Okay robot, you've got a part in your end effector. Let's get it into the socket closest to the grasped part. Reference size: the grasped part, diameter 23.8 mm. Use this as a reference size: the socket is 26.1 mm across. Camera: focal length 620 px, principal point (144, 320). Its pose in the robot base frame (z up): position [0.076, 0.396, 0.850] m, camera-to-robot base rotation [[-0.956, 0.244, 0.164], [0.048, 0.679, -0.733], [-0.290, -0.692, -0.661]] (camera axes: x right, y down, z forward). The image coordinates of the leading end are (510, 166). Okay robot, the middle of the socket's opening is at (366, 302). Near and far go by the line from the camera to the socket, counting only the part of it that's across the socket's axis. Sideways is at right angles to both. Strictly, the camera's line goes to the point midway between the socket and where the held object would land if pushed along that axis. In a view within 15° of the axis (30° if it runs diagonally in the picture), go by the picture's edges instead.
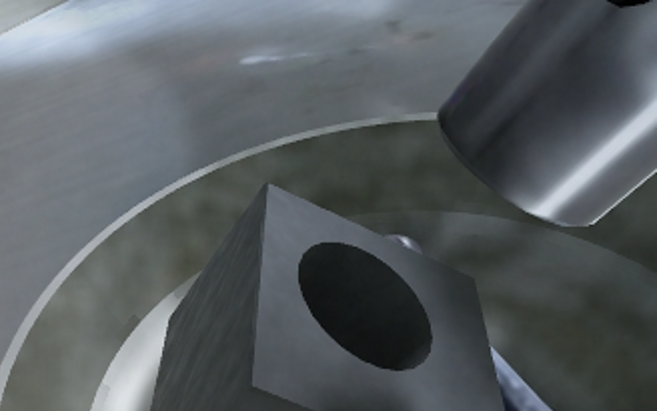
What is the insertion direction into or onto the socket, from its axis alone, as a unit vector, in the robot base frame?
[0.61, -0.19, -0.77]
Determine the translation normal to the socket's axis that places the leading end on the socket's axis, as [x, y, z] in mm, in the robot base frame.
[-0.1, 0.3, -0.2]
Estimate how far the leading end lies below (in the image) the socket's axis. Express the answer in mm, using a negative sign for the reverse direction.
-0.4
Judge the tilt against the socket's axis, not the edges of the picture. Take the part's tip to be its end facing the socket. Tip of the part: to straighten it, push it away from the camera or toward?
Away
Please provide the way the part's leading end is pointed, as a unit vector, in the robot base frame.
[0.61, -0.11, -0.78]
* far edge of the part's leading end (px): (530, 148)
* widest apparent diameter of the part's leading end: 192 px
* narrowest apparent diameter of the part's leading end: 59 px
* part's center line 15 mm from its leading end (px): (612, 62)
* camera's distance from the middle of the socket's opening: 11.0 cm
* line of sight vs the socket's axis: 56°
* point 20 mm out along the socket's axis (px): (454, 221)
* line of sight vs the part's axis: 74°
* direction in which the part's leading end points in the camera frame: [-0.36, 0.61, 0.70]
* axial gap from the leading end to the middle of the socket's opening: 30.1 mm
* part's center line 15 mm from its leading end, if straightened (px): (617, 68)
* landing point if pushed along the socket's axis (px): (364, 300)
